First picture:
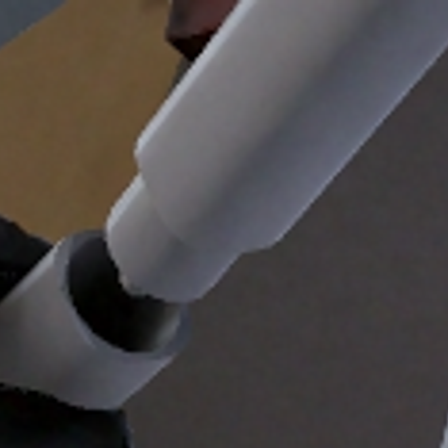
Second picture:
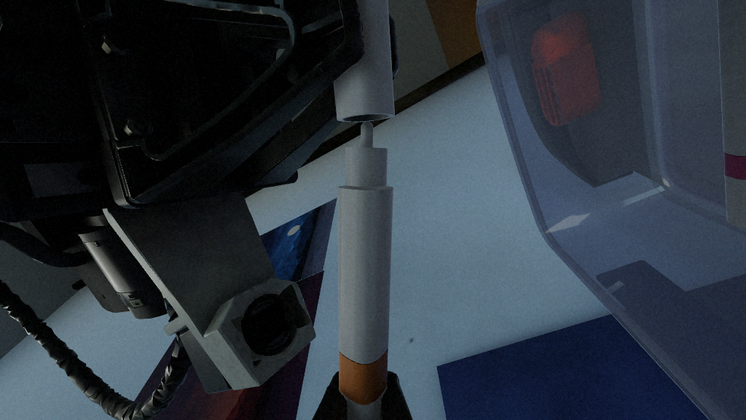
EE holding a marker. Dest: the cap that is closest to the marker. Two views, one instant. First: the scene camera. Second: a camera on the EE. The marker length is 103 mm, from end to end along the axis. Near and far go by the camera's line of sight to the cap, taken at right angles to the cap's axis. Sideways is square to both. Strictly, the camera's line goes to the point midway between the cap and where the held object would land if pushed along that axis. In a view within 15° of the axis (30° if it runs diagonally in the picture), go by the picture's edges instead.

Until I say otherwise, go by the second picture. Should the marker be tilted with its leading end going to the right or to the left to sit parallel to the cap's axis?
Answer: Left
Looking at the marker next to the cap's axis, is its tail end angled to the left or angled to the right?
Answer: Left
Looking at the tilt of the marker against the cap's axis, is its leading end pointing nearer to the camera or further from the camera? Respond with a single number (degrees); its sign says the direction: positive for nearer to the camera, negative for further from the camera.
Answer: -0.7
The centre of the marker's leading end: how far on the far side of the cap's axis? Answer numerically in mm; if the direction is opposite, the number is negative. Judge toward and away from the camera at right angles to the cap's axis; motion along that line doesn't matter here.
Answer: -0.3
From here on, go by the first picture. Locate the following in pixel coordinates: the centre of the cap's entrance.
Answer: (123, 294)
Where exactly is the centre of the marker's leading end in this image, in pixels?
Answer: (130, 287)
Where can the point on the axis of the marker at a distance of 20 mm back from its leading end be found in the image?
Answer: (237, 155)
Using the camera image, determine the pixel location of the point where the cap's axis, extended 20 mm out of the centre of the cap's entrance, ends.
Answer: (250, 176)
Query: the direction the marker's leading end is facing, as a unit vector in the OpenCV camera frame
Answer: [-0.47, 0.40, 0.79]
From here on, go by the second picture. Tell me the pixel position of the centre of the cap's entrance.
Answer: (366, 118)
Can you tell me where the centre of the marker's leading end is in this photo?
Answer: (367, 121)
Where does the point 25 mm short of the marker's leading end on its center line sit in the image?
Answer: (365, 223)
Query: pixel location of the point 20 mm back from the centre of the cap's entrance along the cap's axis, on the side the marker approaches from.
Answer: (372, 200)
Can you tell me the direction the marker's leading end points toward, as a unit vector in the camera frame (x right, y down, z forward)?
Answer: [0.02, -0.98, -0.19]
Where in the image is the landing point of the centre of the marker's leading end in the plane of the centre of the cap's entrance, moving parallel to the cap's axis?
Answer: (366, 117)
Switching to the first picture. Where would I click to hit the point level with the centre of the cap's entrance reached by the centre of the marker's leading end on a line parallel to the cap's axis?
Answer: (126, 292)
